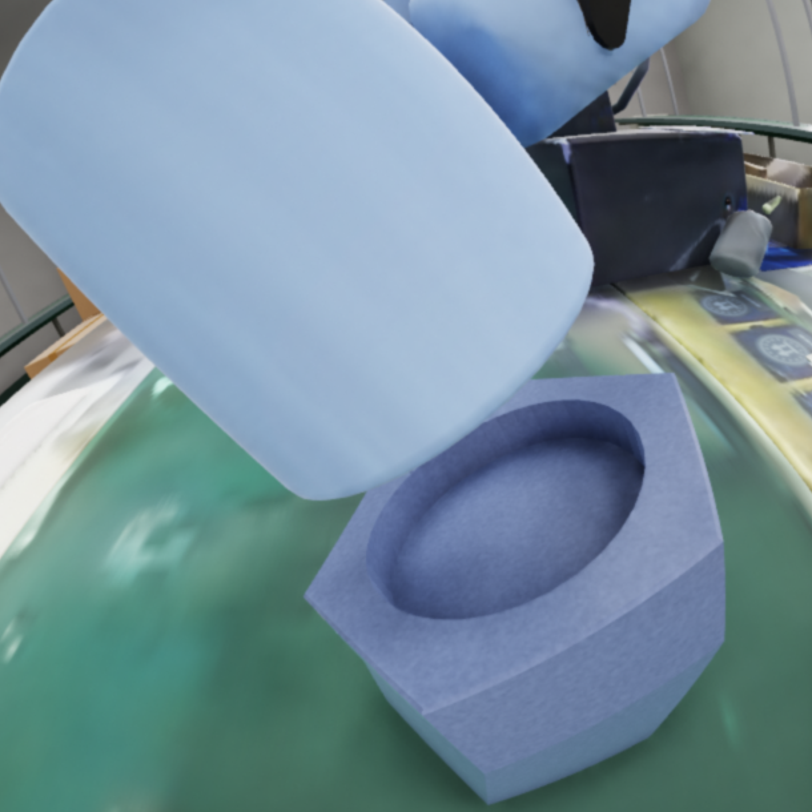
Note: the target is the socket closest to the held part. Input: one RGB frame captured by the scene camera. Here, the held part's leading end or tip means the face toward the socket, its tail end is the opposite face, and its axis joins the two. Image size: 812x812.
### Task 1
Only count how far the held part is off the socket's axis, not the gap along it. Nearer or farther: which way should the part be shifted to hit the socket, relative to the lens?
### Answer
Farther

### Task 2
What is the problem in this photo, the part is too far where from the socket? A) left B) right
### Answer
B

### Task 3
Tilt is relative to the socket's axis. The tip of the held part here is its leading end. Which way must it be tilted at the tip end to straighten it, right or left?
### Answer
left

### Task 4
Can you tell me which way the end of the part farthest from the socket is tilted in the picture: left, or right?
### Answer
Left
